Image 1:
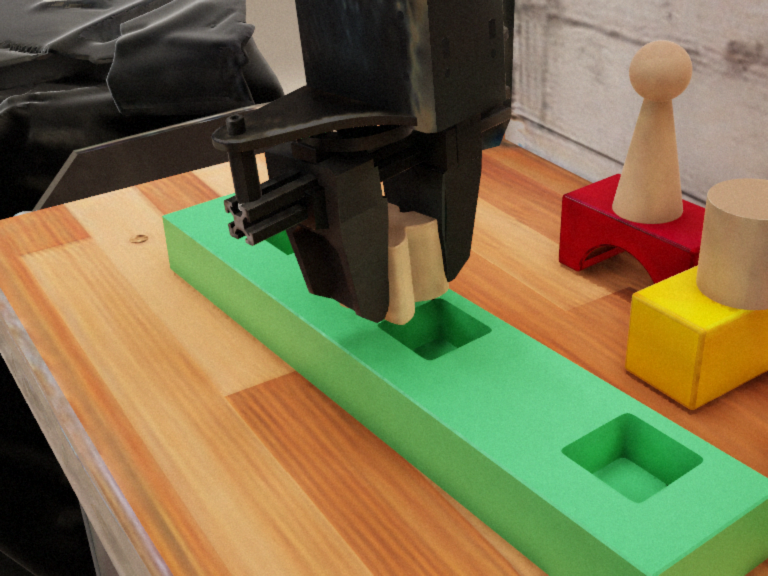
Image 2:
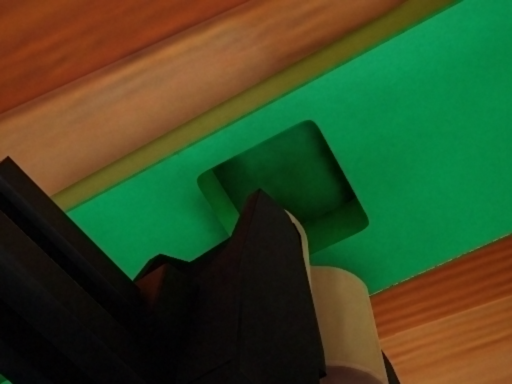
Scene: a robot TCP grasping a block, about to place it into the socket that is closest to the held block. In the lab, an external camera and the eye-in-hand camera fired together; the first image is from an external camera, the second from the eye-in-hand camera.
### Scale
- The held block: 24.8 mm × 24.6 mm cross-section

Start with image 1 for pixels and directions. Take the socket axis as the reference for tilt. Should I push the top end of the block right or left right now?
Right

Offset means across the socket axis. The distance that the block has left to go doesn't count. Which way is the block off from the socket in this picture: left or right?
left

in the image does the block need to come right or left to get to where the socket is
right

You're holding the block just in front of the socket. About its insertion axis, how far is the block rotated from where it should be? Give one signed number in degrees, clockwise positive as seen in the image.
-14°

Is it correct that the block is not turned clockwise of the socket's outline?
Yes
